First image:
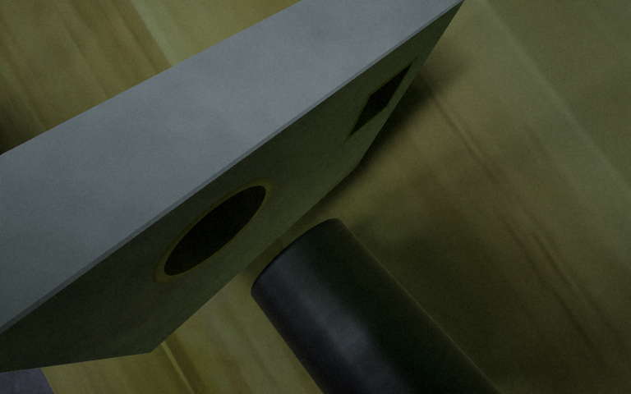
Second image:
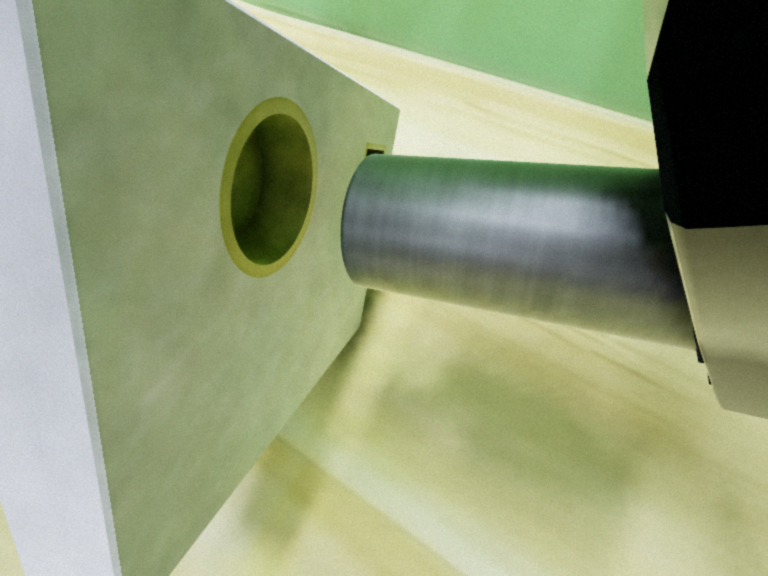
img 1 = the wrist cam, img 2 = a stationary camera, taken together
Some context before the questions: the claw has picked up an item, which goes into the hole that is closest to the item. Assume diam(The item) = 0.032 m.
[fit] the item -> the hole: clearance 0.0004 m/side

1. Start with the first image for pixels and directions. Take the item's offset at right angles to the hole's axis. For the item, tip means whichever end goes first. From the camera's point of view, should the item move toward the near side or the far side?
Toward the near side.

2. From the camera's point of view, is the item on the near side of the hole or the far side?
The far side.

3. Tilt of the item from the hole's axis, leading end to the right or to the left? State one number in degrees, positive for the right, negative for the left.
+4.8

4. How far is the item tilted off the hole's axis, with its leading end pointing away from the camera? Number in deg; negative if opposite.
+9.3

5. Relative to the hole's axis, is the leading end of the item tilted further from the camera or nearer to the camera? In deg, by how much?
9.3° further

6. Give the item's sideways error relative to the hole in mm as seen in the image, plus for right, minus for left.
+10.1 mm

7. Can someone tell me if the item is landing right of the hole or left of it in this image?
It's landing right of it.
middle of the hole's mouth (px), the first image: [219, 230]
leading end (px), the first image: [297, 256]
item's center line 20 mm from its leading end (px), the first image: [345, 314]
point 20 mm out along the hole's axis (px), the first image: [271, 286]
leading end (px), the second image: [370, 222]
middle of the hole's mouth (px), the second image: [278, 194]
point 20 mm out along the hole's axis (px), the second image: [362, 215]
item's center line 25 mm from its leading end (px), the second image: [472, 235]
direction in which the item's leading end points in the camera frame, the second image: [-0.93, -0.18, 0.33]
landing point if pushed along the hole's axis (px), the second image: [300, 205]
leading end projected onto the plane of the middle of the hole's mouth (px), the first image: [251, 209]

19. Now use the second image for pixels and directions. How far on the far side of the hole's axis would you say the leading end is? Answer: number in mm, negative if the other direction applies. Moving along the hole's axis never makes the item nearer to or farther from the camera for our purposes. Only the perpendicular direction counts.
+11.7

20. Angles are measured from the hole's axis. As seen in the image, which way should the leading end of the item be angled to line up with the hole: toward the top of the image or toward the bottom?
top

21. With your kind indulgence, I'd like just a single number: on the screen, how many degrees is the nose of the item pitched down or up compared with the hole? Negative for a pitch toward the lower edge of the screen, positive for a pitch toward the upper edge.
-6.5°

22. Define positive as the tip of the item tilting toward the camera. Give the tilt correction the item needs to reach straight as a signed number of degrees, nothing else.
8.2

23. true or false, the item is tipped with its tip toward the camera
false
